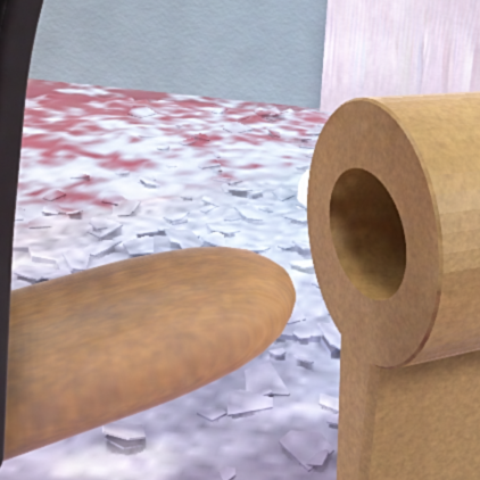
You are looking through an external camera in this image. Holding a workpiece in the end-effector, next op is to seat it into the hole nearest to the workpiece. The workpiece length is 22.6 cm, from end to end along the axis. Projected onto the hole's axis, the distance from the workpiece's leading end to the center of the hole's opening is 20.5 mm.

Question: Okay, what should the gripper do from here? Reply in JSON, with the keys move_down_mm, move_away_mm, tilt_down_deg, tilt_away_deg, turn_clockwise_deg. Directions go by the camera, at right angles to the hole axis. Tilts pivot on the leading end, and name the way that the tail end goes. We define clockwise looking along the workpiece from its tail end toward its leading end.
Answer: {"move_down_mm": -7.3, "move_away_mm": 6.5, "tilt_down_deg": -8, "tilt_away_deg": -4, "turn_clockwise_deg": 0}
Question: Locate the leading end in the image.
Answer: (289, 284)
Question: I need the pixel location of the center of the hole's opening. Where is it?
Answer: (365, 233)
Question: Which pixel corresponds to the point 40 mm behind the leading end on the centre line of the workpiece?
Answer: (63, 355)
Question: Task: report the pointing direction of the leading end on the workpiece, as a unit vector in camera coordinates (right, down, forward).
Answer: [0.84, -0.23, 0.48]
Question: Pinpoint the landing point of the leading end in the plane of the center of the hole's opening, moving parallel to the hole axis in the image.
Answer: (386, 268)
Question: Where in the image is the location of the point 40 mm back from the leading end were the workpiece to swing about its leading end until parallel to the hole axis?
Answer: (59, 321)
